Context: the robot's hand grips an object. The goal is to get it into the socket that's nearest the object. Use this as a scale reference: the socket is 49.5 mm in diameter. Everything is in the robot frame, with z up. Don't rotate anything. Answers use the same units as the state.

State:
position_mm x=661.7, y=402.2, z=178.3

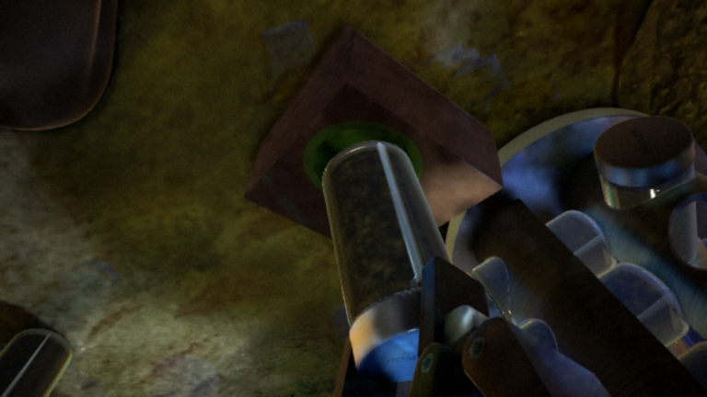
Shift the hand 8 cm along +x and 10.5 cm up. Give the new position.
x=741.7, y=402.2, z=283.3
